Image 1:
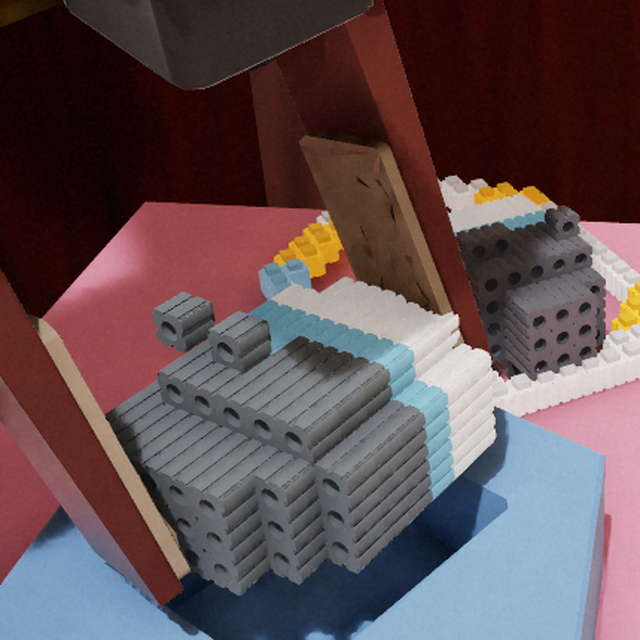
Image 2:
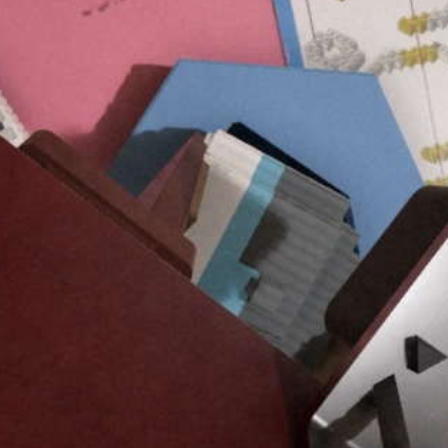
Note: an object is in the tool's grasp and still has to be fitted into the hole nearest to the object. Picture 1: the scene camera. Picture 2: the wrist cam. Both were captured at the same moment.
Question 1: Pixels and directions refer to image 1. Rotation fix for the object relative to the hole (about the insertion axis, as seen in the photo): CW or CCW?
CW

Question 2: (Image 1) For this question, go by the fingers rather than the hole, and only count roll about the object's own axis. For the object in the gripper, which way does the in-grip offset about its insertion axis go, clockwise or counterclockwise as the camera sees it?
counterclockwise

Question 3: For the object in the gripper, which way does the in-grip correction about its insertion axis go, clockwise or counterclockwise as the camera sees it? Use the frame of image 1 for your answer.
clockwise

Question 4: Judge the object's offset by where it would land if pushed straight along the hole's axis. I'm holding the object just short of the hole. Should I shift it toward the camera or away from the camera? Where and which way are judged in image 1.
I should shift it toward the camera.

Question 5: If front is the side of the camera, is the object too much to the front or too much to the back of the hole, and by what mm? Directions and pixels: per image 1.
Too much to the back, 1.9 mm.

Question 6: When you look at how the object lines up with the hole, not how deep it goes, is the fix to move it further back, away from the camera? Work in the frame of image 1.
No
